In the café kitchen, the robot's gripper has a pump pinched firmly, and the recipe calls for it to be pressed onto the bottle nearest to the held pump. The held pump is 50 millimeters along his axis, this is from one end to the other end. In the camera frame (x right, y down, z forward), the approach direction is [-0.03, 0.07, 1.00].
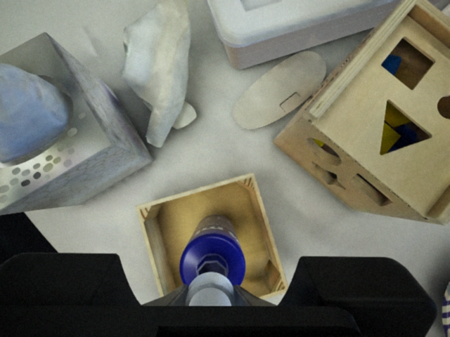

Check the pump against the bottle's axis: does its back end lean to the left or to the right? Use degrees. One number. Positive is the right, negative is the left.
0.3

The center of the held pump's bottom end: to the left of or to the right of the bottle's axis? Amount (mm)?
Right, 0.2 mm

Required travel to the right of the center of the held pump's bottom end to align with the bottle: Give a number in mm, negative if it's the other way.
-0.2

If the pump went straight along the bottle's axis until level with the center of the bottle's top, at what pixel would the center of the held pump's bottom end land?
(211, 279)

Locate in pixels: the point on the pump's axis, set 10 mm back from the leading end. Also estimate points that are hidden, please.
(210, 304)

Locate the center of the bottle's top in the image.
(211, 276)

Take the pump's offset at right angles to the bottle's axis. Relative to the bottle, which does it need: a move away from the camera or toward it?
toward

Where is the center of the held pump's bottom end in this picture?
(210, 296)

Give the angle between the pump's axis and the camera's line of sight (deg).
21.4°

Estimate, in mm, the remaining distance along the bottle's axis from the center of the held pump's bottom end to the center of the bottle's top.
28.0 mm

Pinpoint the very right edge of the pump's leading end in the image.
(234, 297)
